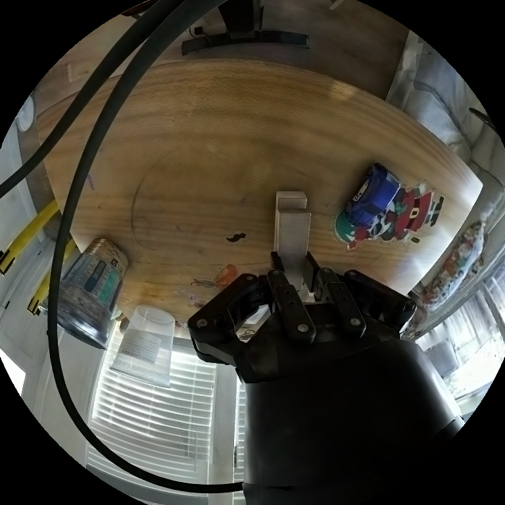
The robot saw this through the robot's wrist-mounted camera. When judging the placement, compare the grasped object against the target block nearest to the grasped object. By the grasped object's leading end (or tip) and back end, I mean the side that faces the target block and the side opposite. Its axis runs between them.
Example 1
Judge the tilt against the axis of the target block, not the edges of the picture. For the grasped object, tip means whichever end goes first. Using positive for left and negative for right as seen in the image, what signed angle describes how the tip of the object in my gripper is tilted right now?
5°

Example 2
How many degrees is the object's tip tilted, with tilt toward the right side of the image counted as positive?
-5°

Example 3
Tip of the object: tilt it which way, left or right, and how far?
5° to the right

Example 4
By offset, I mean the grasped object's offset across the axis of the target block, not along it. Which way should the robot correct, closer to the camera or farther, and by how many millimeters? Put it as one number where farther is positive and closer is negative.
-6 mm

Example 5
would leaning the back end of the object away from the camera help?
yes

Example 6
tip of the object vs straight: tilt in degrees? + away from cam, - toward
+14°

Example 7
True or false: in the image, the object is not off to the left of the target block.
False
